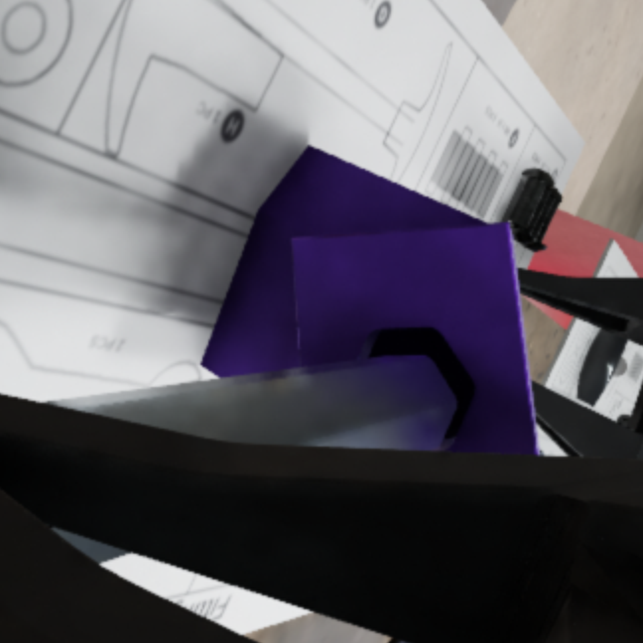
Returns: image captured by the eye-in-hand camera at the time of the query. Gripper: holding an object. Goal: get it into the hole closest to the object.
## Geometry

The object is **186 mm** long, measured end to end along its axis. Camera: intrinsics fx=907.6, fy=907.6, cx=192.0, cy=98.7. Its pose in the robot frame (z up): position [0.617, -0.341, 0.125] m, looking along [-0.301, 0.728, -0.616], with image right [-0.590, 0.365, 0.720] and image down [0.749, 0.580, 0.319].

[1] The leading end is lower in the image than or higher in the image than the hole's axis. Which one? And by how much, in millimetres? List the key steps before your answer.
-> Leading end at x=411, y=400, hole at x=409, y=388
Gap along the axis ≈ 3.0 mm
Pushed straight in, it lands at x=413, y=399
Its miss has a component of 10.7 px toward the bottom of the picture
Scale that way ≈ 5.56 px/mm
Offset = 10.7 / 5.56 = 1.9 mm
Final answer: 1.9 mm lower

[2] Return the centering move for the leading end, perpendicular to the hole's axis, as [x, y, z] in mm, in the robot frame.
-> [-1.2, -0.8, -1.4]

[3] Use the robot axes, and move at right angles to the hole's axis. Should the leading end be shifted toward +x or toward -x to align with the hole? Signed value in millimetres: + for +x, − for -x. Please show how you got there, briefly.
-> Move to the right ≈ -0.6 mm, along [-0.51, 0.06, 0.86]
Move toward the bottom of the picture ≈ -1.9 mm, along [0.80, 0.42, 0.44]
x: -0.6 × -0.51 + -1.9 × 0.8 = -1.2 mm
Final answer: -1.2

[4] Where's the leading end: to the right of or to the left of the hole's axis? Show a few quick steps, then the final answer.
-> Leading end at x=411, y=400, hole at x=409, y=388
Gap along the axis ≈ 3.0 mm
Pushed straight in, it lands at x=413, y=399
Its miss has a component of 3.5 px to the right
Scale that way ≈ 5.42 px/mm
Offset = 3.5 / 5.42 = 0.6 mm
Final answer: right

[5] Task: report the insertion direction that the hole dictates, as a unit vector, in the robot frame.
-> [-0.33, 0.91, -0.26]

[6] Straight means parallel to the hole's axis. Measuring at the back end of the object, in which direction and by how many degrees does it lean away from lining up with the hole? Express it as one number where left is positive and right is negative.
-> +18°

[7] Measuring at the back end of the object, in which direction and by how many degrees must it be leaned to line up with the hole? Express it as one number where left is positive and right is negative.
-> -18°

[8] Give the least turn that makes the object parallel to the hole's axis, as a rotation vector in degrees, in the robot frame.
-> [-14, -7, -8]
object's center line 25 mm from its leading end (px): x=346, y=415
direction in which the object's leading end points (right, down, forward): [0.61, 0.16, 0.78]
